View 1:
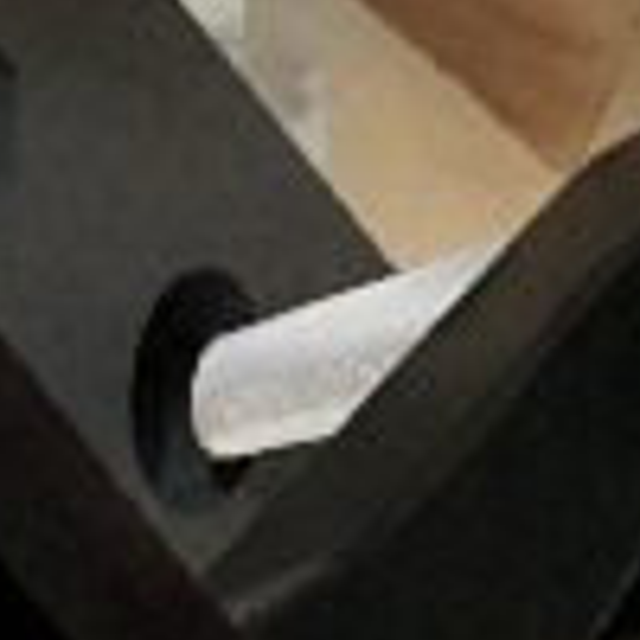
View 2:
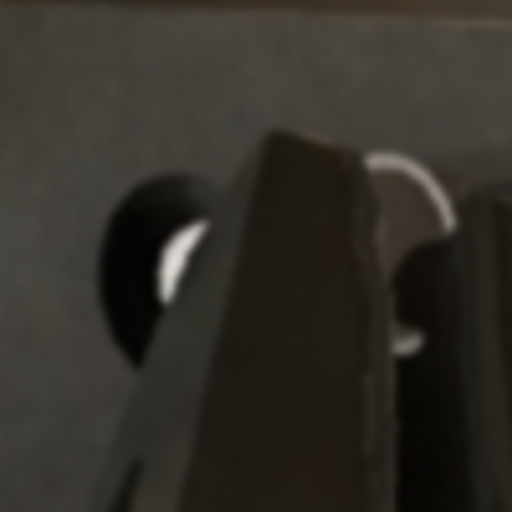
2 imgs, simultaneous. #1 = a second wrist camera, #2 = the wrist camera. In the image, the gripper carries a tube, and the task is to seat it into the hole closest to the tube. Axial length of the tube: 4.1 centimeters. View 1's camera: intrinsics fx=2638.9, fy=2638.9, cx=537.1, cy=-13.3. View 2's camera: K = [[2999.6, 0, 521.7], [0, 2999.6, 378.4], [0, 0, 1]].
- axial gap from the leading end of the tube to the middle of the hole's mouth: 1.4 mm
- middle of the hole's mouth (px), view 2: (183, 282)
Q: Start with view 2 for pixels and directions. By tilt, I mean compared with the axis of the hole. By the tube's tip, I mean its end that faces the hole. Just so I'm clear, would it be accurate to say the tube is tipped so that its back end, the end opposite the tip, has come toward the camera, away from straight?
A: Yes
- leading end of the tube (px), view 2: (201, 283)
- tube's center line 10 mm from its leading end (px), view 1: (366, 355)
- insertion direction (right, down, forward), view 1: [-0.86, 0.13, 0.49]
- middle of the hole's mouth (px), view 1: (201, 390)
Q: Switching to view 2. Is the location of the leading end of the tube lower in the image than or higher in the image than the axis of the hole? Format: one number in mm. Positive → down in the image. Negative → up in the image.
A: 0.1
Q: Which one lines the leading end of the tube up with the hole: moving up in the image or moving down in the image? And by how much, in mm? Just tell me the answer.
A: 0.1 mm up
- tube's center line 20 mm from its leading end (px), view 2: (281, 270)
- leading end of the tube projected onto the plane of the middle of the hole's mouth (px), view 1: (204, 396)
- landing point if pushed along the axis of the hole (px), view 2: (190, 284)
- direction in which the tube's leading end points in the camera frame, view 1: [-0.72, 0.28, 0.64]
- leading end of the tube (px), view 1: (227, 395)
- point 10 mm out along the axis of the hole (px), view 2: (265, 274)
